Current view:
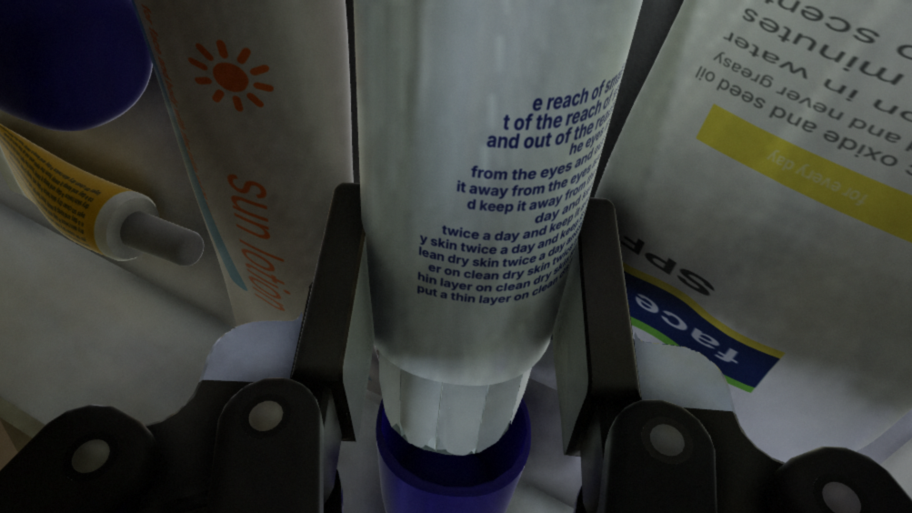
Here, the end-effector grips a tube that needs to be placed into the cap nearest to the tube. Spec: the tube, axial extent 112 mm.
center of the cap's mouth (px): (454, 421)
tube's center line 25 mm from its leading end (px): (459, 319)
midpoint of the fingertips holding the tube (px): (471, 226)
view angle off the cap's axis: 37.4°
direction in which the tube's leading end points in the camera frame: [-0.07, 0.71, 0.70]
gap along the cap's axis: 8.1 mm
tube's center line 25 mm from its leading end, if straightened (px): (462, 310)
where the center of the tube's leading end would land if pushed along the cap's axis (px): (448, 414)

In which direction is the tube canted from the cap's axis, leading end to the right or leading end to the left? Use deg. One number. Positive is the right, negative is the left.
0.5

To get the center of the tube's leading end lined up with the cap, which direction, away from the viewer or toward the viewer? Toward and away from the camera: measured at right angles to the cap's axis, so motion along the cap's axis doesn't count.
toward

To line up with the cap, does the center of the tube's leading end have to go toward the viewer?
yes

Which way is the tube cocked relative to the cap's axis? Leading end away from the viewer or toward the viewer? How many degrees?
6.1° away

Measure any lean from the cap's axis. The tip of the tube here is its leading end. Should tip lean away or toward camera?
toward
